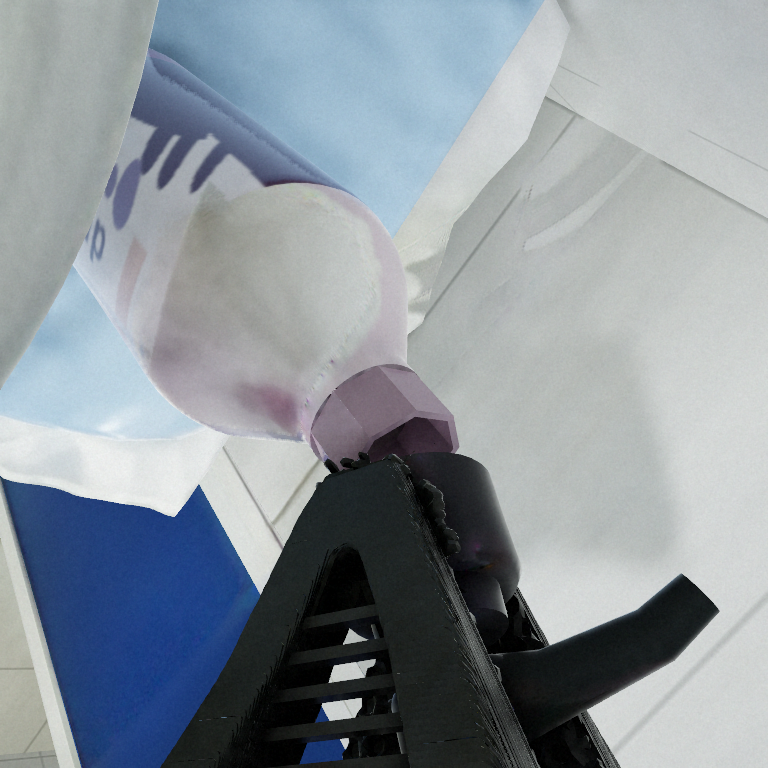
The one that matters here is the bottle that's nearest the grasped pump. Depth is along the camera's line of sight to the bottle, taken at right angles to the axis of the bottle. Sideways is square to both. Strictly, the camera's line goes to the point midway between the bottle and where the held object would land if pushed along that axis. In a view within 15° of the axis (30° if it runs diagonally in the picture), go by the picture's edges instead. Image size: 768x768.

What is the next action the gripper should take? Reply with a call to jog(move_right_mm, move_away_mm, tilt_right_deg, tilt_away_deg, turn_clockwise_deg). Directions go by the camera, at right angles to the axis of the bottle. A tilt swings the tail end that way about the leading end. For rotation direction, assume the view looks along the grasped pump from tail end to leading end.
jog(4.5, 5.5, 18, 0, 0)
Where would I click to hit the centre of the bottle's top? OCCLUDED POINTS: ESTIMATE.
[404, 462]
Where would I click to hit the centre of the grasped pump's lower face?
[406, 505]
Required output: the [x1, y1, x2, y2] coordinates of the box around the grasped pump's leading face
[320, 451, 492, 552]
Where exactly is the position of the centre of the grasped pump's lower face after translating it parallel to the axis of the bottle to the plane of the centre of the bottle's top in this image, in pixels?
[374, 463]
